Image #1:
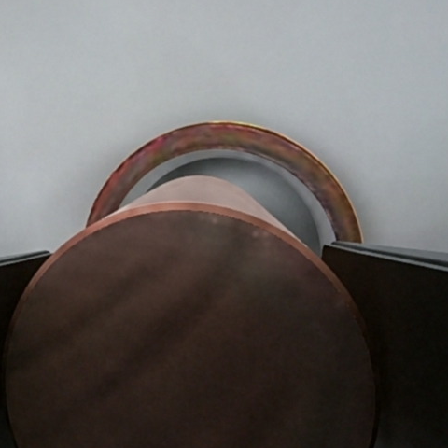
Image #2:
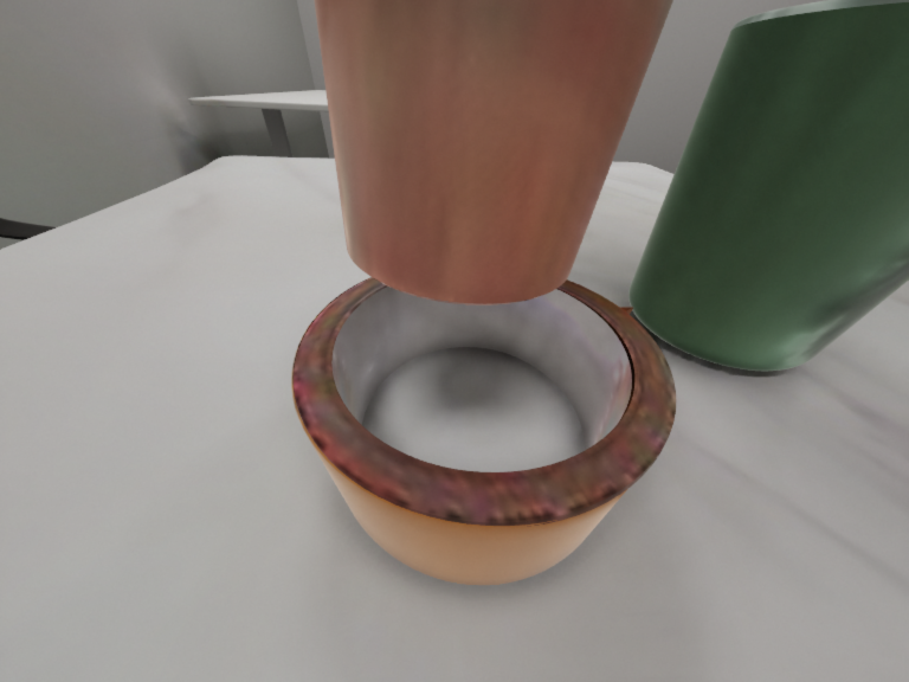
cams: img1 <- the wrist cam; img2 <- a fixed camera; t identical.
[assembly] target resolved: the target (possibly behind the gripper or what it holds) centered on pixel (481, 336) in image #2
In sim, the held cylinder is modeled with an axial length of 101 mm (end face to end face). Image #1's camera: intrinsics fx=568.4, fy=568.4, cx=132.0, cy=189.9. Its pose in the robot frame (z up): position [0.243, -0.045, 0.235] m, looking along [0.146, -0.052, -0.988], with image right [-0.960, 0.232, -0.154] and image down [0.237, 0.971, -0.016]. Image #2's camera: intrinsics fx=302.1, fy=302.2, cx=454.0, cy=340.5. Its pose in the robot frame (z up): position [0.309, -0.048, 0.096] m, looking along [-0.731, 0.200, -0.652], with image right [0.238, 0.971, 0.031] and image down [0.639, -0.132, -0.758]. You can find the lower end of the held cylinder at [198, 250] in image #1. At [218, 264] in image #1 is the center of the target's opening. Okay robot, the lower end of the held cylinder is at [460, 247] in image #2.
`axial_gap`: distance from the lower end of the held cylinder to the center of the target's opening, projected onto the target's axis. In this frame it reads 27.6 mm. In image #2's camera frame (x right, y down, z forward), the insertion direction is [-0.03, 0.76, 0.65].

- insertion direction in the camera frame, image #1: [0.15, 0.02, 0.99]
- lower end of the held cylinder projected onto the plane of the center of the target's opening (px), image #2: [455, 349]
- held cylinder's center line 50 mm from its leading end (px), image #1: [191, 289]
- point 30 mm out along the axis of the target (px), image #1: [217, 276]

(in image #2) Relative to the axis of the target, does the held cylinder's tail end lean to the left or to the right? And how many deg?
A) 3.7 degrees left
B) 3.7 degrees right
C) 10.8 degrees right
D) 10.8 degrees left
B

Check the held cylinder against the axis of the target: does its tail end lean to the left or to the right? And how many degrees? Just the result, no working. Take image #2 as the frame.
right, 3.7 degrees
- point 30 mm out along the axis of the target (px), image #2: [494, 226]
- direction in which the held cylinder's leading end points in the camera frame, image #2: [-0.10, 0.76, 0.64]
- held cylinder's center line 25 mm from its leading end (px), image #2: [479, 84]

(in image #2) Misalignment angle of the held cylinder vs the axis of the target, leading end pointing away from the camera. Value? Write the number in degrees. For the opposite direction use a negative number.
-1.1

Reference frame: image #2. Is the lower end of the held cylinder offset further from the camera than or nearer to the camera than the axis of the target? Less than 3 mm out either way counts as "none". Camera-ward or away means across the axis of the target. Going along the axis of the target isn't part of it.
nearer
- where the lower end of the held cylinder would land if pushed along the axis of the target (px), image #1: [201, 243]

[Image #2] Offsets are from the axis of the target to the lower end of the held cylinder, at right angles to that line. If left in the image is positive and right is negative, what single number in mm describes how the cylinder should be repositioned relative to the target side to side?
-6.6 mm

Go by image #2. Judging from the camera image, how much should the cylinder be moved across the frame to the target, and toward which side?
6.6 mm toward the right

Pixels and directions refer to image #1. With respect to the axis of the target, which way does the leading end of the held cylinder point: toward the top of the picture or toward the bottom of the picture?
up

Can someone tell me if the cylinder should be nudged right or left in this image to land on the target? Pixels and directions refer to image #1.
It should be nudged right.

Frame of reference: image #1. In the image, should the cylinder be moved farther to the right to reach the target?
Yes
